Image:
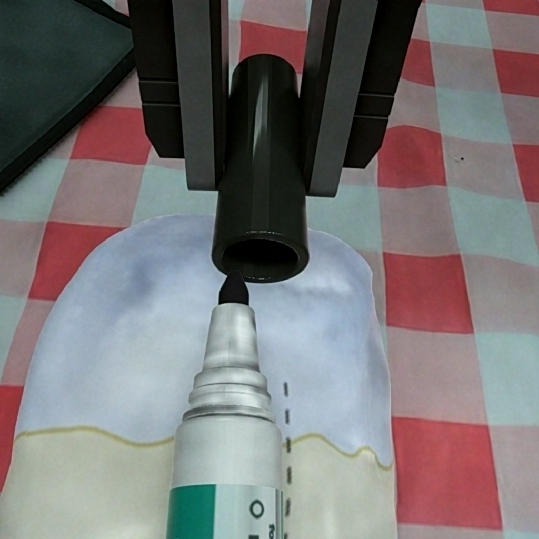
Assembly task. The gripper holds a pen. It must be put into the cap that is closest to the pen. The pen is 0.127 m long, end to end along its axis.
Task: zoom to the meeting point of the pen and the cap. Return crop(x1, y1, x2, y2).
crop(120, 190, 360, 430)
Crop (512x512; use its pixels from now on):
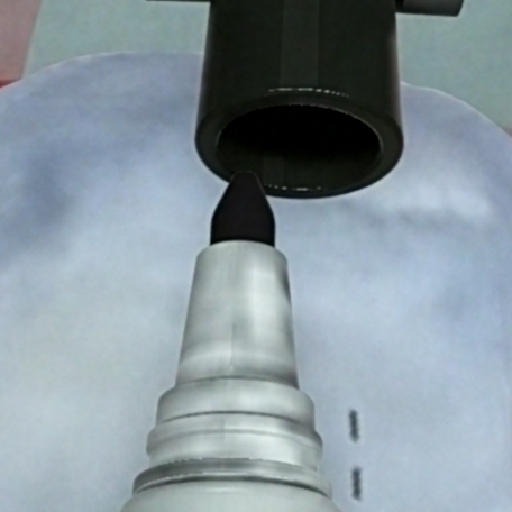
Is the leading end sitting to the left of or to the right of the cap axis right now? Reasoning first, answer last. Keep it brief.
Leading end at (245, 174), cap at (299, 150)
Gap along the axis ≈ 0.2 mm
Pushed straight in, it lands at (245, 172)
Its miss has a component of 53.2 px to the left
Scale that way ≈ 12.63 px/mm
Offset = 53.2 / 12.63 = 4.2 mm
Answer: Left
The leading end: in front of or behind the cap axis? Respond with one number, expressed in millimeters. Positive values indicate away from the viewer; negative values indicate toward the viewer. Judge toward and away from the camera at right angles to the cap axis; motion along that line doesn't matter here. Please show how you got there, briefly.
Leading end at (245, 174), cap at (299, 150)
Gap along the axis ≈ 0.2 mm
Pushed straight in, it lands at (245, 172)
Its miss has a component of 23.9 px away from the viewer
Scale that way ≈ 6.39 px/mm
Offset = 23.9 / 6.39 = 3.7 mm
Answer: 3.7
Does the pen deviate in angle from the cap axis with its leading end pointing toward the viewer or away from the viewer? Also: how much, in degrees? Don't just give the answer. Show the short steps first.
Leading end at (245, 174)
20 mm back along its center line: (236, 416)
If it were straight, that would be at (233, 415)
The difference has a component of 0.9 px away from the viewer
At about 4.44 px/mm, that's 0.9 / 4.44 = 0.2 mm
Its tail end leans asin(0.2 / 20) = 1° that way, so its leading end points toward the viewer
Answer: Toward, 1°
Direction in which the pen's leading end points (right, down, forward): [0.00, -0.87, 0.49]
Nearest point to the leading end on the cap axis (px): (299, 152)
